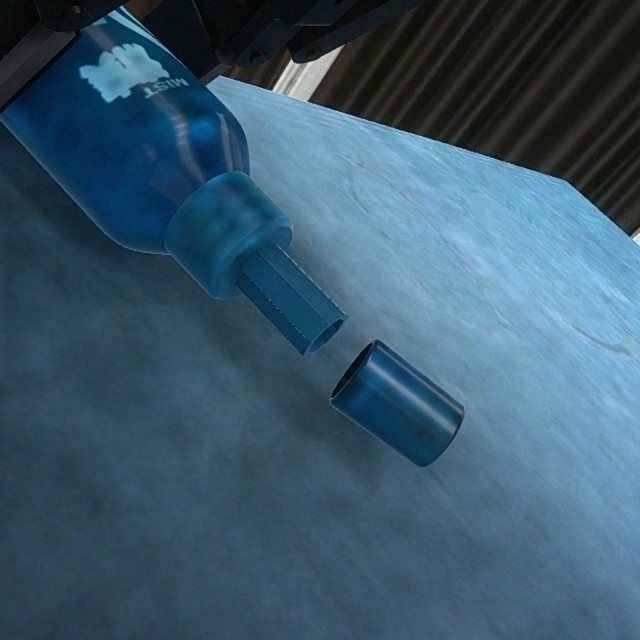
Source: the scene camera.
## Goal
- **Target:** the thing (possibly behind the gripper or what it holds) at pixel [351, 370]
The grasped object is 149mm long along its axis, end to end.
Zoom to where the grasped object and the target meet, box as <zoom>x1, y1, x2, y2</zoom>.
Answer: <zoom>100, 70, 490, 460</zoom>
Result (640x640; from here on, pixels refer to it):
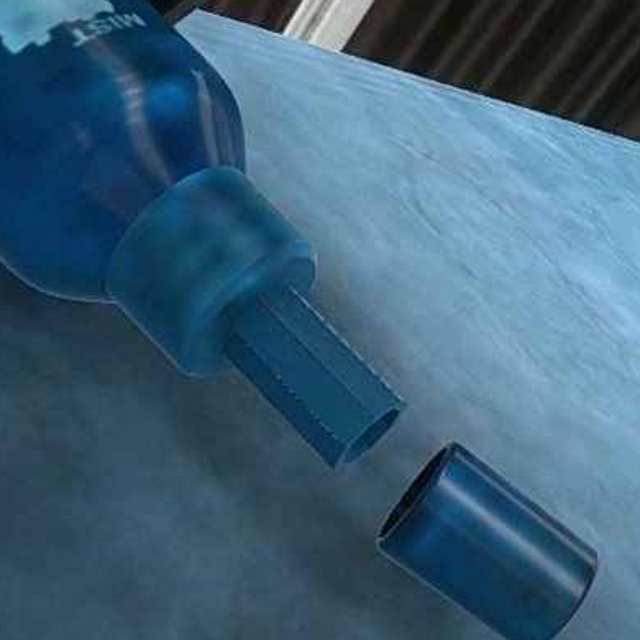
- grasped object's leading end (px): (371, 436)
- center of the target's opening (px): (413, 492)
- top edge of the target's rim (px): (446, 447)
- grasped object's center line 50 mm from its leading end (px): (132, 190)
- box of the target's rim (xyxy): [379, 447, 446, 537]
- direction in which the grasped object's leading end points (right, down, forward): [0.68, 0.70, -0.23]
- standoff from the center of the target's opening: 0.91 cm
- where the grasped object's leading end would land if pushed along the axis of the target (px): (425, 477)
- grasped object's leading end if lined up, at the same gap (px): (358, 452)
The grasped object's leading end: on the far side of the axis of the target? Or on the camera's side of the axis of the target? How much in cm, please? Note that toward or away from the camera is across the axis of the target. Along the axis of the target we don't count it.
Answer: camera's side, 0.14 cm
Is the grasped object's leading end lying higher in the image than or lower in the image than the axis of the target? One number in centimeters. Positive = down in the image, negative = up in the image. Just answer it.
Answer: -0.27
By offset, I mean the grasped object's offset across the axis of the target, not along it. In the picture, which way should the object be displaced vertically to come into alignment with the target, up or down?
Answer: Down
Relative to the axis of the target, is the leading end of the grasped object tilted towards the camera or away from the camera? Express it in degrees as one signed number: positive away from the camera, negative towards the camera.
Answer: -15
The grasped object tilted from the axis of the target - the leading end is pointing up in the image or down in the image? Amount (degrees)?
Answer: down, 9°
